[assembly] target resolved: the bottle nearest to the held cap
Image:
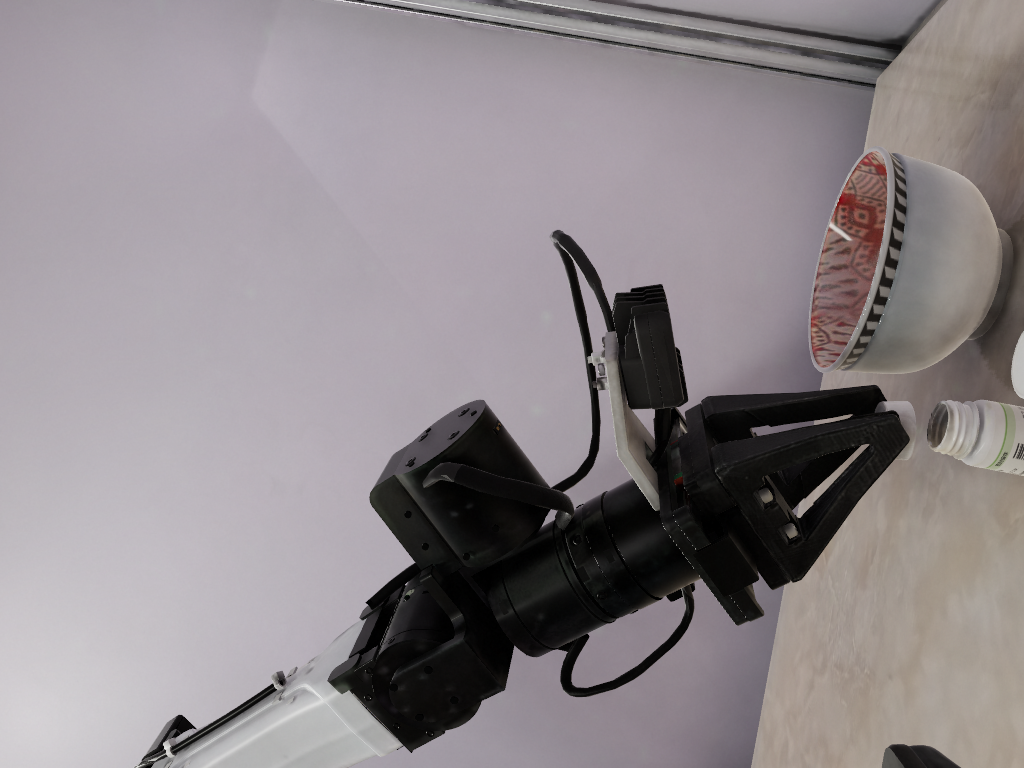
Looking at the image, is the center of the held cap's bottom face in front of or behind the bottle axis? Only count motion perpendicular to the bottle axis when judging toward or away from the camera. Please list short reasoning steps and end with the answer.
Leading end at (906, 430), bottle at (937, 425)
Gap along the axis ≈ 9.4 mm
Pushed straight on, it lands at (928, 434)
Its miss has a component of 7.3 px away from the viewer
Scale that way ≈ 0.91 px/mm
Offset = 7.3 / 0.91 = 8.0 mm
Final answer: behind

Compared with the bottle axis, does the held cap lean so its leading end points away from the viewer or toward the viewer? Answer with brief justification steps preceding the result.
Leading end at (906, 430)
10 mm back along its center line: (883, 429)
If it were straight, that would be at (884, 426)
The difference has a component of 0.3 px away from the viewer
At about 0.77 px/mm, that's 0.3 / 0.77 = 0.4 mm
Its back end leans asin(0.4 / 10) = 2° that way, so its leading end points toward the viewer
Final answer: toward

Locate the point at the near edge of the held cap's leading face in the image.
(916, 432)

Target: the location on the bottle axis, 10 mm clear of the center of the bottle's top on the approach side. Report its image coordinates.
(914, 421)
